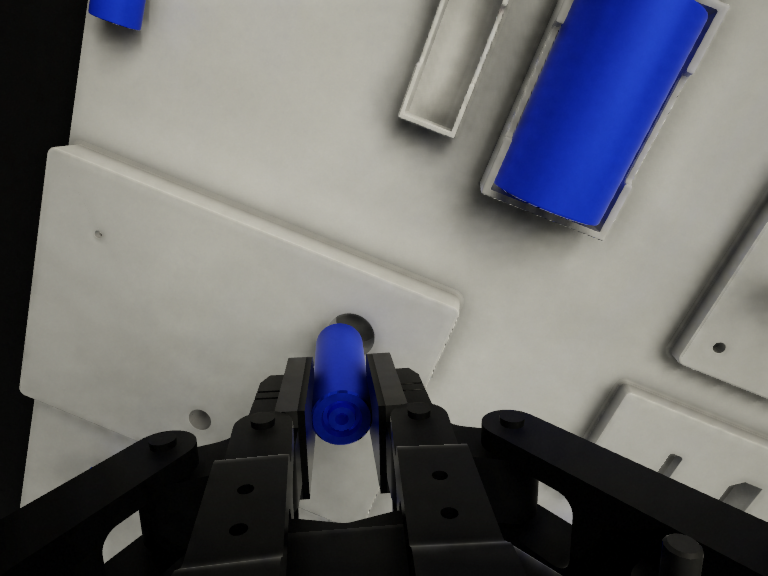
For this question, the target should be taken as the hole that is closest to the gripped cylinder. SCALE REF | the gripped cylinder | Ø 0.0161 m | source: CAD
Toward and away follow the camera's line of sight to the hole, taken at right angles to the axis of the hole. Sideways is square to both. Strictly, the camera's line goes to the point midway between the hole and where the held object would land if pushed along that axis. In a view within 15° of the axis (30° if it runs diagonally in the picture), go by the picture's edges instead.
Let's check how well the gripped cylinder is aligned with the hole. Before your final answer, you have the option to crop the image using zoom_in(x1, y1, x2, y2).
zoom_in(230, 270, 400, 440)
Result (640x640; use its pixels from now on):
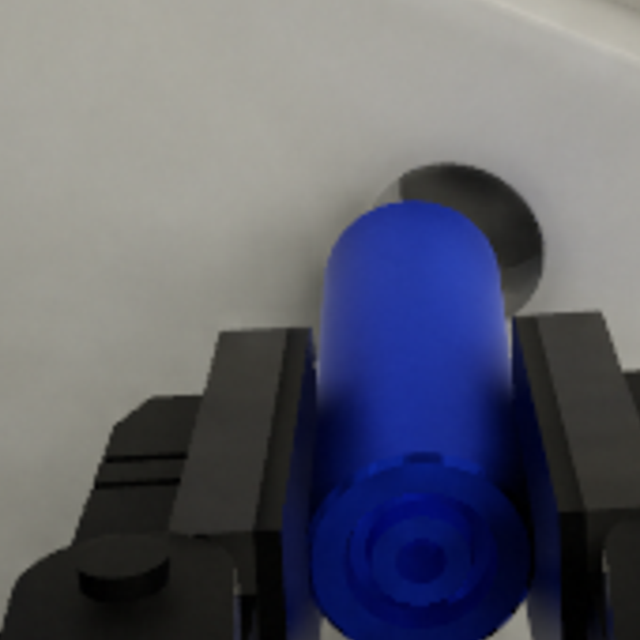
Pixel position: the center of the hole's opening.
[453, 249]
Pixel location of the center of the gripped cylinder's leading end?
[411, 280]
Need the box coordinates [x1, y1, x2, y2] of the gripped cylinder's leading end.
[323, 198, 499, 360]
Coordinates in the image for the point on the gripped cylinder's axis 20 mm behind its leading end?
[415, 375]
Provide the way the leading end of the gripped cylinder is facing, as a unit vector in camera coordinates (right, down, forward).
[-0.09, -0.29, 0.95]
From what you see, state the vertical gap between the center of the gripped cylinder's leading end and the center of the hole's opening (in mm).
3.0 mm
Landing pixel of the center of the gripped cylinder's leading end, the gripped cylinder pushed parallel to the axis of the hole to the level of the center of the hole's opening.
[419, 267]
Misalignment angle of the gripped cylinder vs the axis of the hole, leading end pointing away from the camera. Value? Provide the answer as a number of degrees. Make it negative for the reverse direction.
8
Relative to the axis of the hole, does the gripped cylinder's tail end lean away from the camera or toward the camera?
toward
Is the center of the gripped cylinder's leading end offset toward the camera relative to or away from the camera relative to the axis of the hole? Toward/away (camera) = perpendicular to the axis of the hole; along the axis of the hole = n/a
away
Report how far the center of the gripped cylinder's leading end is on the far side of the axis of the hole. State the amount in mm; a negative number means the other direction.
3.4
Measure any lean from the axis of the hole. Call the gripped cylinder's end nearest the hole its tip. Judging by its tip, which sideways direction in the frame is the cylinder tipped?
Left
